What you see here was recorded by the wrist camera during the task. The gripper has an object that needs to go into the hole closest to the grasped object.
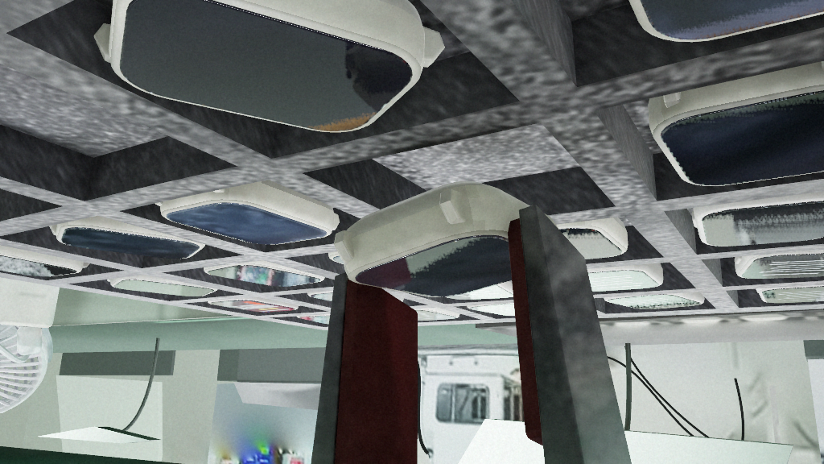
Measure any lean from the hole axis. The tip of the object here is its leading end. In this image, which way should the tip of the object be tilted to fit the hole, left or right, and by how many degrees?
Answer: Right, 11 degrees

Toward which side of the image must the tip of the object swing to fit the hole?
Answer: Right

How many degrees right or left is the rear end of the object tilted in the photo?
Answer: 11° right.

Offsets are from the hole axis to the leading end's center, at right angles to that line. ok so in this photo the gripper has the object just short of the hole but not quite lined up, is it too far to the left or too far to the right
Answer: too far to the left

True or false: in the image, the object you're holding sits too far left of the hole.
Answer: True

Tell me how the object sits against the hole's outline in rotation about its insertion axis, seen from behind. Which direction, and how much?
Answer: Counterclockwise, 2 degrees

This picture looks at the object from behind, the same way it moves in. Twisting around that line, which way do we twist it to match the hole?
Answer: Clockwise.

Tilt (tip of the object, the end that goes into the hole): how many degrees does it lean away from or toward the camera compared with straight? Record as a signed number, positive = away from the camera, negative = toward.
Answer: 3°

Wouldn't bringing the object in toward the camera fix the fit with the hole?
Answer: No

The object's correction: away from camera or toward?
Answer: Away from the camera.
